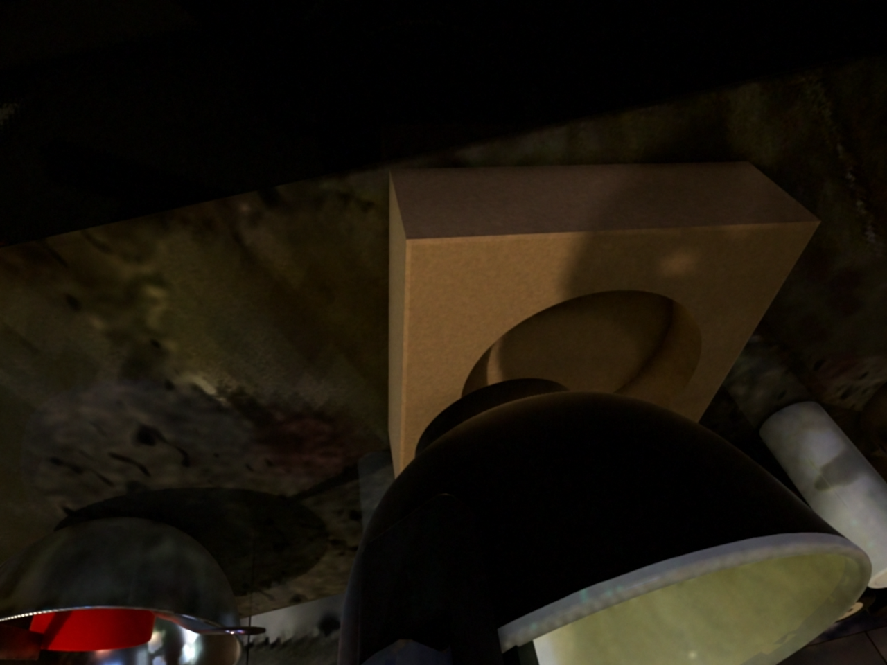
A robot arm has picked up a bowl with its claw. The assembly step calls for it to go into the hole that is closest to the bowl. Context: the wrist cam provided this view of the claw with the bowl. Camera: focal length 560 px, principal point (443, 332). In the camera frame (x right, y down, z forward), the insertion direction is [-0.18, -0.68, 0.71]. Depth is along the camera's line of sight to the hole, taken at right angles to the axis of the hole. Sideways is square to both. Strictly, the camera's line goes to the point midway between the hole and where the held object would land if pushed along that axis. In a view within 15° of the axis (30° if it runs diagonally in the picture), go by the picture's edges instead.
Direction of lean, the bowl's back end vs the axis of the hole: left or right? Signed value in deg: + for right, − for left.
5
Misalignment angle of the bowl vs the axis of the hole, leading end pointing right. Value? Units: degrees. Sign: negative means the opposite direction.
-5
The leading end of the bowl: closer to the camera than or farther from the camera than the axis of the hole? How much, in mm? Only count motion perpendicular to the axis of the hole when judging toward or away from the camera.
Closer, 31 mm
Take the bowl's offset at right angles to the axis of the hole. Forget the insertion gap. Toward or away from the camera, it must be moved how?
Away from the camera
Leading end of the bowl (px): (499, 440)
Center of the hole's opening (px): (581, 387)
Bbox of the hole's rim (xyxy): [460, 290, 701, 459]
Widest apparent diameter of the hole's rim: 253 px
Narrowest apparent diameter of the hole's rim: 149 px
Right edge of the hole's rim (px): (702, 341)
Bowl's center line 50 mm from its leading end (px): (572, 611)
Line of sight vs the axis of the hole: 55°
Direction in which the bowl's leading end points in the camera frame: [-0.27, -0.65, 0.72]
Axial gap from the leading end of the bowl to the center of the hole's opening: 30 mm
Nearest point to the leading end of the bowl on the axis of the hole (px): (613, 455)
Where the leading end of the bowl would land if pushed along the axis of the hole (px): (476, 366)
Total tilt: 5°
